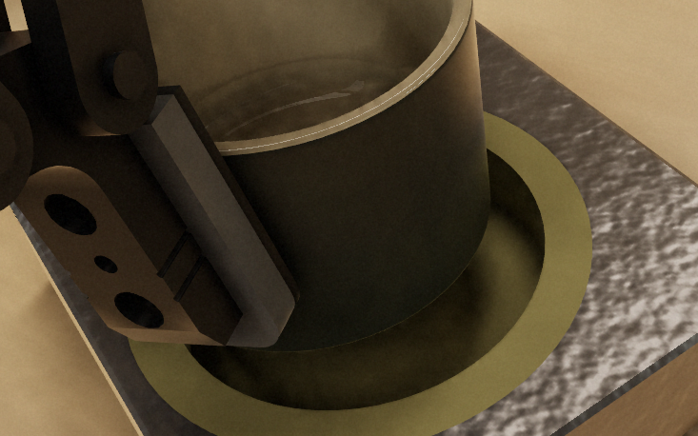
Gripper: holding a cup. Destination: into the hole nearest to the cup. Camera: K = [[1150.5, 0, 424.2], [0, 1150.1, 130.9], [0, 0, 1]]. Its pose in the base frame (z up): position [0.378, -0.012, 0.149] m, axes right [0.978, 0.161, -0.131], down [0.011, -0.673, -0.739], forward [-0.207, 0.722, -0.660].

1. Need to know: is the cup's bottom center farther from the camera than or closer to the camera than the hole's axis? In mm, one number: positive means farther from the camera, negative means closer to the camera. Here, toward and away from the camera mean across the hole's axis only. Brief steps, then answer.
Bottom at [315, 214], hole at [355, 249]
Gap along the axis ≈ 2.0 mm
Pushed straight in, it lands at [318, 223]
Its miss has a component of 35.0 px farther from the camera
Scale that way ≈ 4.58 px/mm
Offset = 35.0 / 4.58 = 7.6 mm
So: 7.6
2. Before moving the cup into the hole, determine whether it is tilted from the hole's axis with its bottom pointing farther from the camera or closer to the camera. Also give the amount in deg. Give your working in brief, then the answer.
Bottom at [315, 214]
30 mm back along its center line: [276, 63]
If it were straight, that would be at [274, 66]
The difference has a component of 1.6 px farther from the camera
At about 4.27 px/mm, that's 1.6 / 4.27 = 0.4 mm
Its upper end leans asin(0.4 / 30) = 1° that way, so its bottom points closer to the camera
So: 1° closer
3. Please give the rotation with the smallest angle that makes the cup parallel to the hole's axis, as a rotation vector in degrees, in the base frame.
[1, 0, 0]
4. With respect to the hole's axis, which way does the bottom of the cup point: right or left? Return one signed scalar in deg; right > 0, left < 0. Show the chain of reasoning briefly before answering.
Bottom at [315, 214]
30 mm back along its center line: [276, 63]
If it were straight, that would be at [274, 66]
The difference has a component of 3.0 px right
At about 7.19 px/mm, that's 3.0 / 7.19 = 0.4 mm
Its upper end leans asin(0.4 / 30) = 1° that way, so its bottom points left
So: -1
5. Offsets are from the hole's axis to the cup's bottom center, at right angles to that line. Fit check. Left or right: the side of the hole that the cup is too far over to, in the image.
Left
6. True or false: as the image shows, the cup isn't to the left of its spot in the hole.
False
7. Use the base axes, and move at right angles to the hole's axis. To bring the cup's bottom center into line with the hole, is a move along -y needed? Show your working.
Move right ≈ 4.5 mm, along [0.92, 0.40, 0.00]
Move farther from the camera ≈ -7.6 mm, along [-0.40, 0.92, 0.00]
y: 4.5 × 0.4 + -7.6 × 0.92 = -5.2 mm
So: yes
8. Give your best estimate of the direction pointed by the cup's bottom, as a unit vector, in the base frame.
[-0.01, -0.02, -1.00]
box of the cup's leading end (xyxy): [143, 102, 490, 354]
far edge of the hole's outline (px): [322, 131]
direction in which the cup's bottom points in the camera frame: [0.12, 0.75, 0.65]
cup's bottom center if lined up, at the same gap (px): [353, 240]
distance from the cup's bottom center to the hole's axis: 8.9 mm
